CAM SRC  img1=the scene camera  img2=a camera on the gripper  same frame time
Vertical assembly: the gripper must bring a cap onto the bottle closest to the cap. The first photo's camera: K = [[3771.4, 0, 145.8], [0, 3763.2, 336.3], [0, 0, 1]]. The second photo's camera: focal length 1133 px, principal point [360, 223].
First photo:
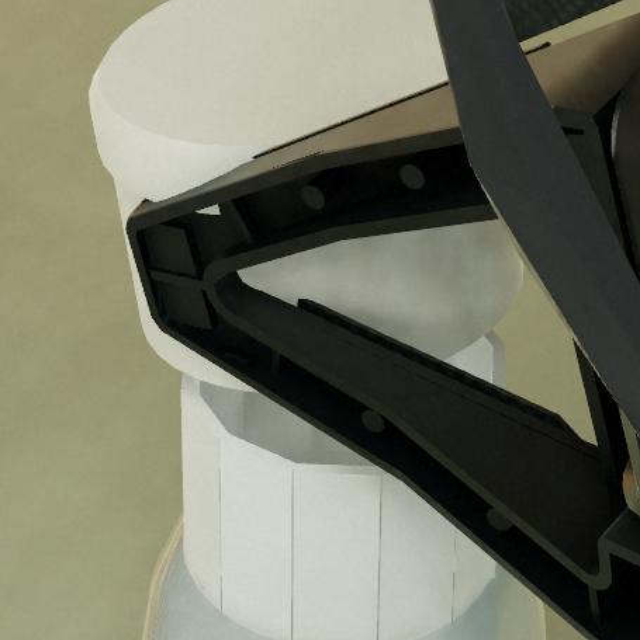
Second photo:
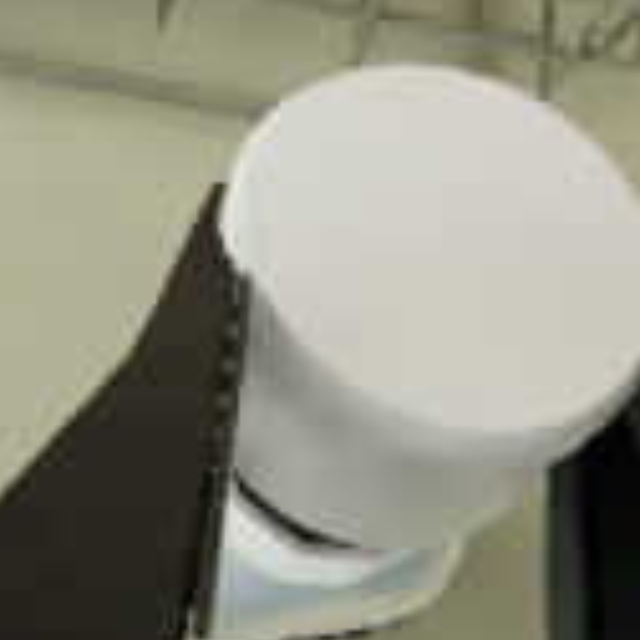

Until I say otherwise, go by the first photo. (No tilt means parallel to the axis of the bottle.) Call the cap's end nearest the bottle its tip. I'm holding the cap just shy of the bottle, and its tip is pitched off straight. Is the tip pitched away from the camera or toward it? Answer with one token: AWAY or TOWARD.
TOWARD
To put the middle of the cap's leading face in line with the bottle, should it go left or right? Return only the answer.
Right
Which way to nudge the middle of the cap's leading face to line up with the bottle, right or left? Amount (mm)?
1.3 mm right
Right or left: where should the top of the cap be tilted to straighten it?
right
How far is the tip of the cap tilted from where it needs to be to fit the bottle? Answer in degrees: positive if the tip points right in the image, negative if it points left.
+8°
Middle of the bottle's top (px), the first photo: [343, 366]
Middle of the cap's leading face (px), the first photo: [332, 297]
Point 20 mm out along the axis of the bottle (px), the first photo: [345, 226]
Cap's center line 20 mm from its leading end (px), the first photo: [307, 139]
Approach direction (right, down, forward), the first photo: [0.02, 0.77, 0.64]
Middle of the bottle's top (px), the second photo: [351, 409]
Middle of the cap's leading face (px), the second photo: [376, 374]
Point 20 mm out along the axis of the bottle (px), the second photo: [383, 364]
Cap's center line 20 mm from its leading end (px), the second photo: [425, 287]
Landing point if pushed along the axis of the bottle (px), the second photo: [363, 392]
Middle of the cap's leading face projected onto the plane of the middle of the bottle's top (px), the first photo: [331, 352]
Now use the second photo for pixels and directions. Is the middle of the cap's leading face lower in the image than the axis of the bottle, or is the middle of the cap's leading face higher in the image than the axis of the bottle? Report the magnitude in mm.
2.3 mm higher
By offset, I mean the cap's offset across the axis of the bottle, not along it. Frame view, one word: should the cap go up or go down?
down
